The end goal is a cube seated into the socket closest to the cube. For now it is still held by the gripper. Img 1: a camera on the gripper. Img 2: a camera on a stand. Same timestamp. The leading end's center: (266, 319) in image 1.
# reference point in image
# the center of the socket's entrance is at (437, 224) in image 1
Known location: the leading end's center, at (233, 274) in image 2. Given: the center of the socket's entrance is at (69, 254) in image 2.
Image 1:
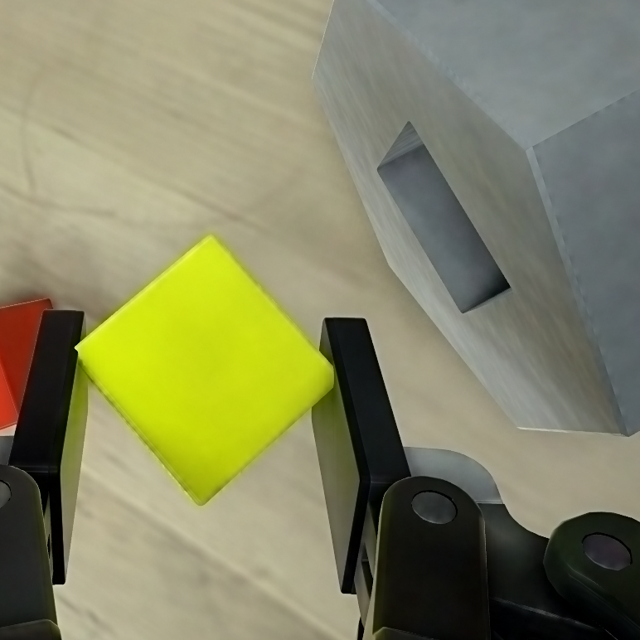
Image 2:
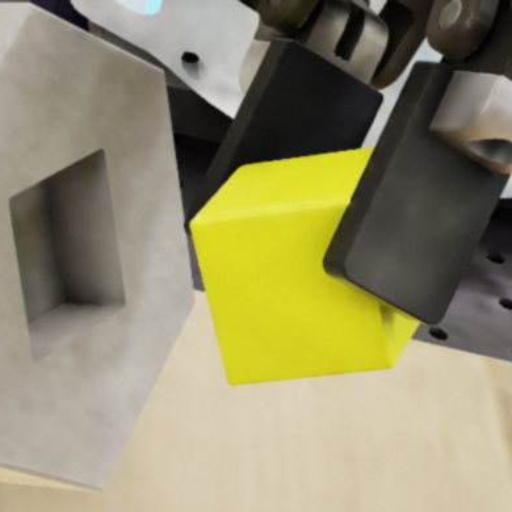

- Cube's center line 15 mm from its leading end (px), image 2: (317, 263)
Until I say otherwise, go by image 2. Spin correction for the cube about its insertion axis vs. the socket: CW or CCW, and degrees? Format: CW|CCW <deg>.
CW 2
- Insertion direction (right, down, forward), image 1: [0.88, -0.47, 0.06]
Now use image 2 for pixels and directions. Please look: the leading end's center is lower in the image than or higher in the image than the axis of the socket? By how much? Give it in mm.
Lower, 1.9 mm
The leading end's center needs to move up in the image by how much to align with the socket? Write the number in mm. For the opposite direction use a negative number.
1.9
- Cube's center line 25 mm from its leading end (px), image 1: (153, 419)
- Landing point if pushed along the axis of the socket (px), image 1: (435, 228)
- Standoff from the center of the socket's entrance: 32.6 mm
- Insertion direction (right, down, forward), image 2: [-0.83, -0.05, 0.55]
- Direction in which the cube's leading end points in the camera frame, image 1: [0.75, -0.63, 0.19]
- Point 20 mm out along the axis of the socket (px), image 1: (333, 281)
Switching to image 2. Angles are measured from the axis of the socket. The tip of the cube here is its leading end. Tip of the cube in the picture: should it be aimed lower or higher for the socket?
higher
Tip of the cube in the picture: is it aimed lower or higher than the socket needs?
lower
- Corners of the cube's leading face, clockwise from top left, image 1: (211, 230), (344, 377), (314, 396), (204, 273)
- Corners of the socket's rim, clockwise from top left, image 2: (7, 198), (103, 146), (126, 306), (33, 365)
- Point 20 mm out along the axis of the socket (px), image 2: (166, 259)
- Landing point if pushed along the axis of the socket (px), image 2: (71, 265)
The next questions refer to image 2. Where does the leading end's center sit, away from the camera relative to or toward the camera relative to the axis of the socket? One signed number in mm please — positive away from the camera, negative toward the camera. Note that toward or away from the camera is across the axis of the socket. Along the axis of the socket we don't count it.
1.0
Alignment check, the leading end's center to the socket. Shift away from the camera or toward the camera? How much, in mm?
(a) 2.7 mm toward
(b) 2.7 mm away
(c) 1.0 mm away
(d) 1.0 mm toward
d
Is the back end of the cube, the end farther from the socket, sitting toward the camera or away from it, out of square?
Away from it
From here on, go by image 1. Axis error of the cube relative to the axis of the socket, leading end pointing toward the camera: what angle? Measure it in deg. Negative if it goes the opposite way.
-6
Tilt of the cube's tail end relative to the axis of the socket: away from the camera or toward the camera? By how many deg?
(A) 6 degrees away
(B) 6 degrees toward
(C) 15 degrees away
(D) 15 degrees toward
B
